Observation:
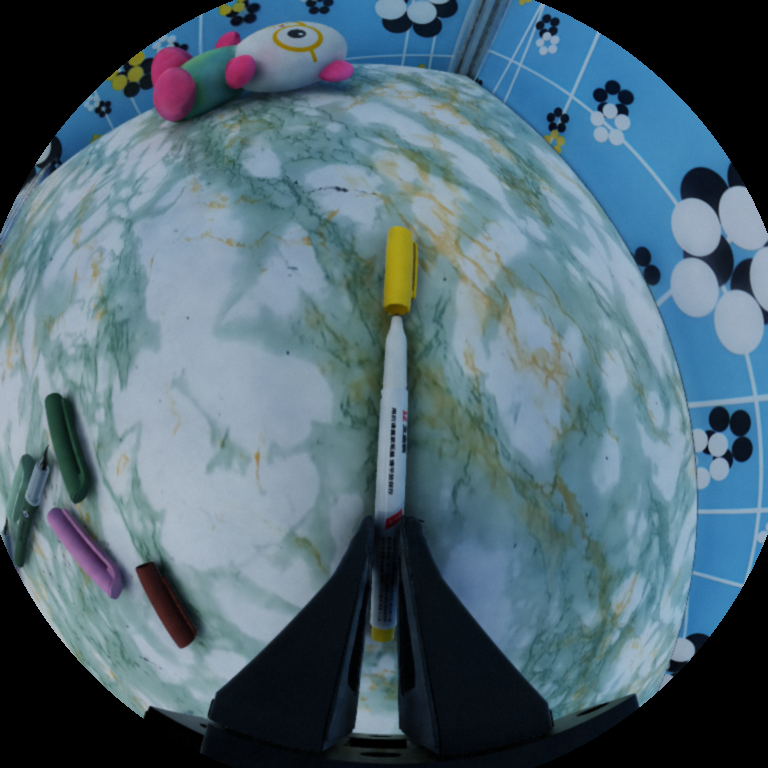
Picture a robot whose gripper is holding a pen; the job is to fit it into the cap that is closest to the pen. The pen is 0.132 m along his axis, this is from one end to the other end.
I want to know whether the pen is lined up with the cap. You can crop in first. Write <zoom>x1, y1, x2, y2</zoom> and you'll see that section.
<zoom>340, 280, 440, 380</zoom>
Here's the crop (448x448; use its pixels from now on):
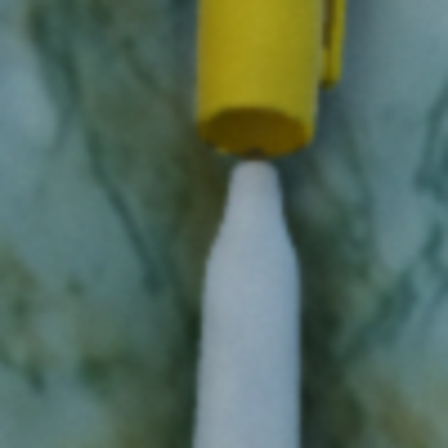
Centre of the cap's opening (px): [255, 132]
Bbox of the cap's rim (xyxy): [203, 108, 306, 155]
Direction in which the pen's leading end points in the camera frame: [0.04, -0.97, 0.25]
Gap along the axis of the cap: 1 mm
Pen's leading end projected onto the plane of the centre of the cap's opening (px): [256, 142]
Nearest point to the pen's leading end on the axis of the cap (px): [254, 138]

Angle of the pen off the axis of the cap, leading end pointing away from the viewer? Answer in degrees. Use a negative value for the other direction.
2
